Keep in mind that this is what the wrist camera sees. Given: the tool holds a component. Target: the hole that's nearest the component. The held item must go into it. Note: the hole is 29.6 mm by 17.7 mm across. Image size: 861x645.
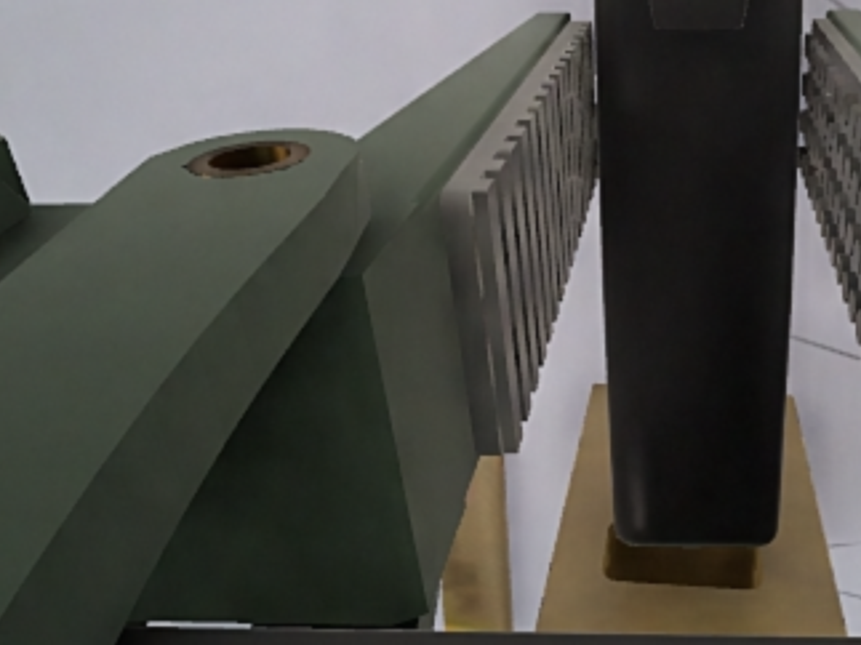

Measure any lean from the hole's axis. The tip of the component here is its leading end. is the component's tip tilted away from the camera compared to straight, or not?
yes
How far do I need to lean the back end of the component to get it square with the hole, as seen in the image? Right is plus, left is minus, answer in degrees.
4°
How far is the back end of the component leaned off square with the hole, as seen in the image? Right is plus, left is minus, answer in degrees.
-4°
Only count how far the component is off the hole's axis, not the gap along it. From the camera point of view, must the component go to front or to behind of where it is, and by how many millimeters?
To behind, 1.5 mm
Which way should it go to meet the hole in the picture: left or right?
Left
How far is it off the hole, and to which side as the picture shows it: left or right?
1.9 mm to the right
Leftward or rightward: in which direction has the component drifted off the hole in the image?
Rightward
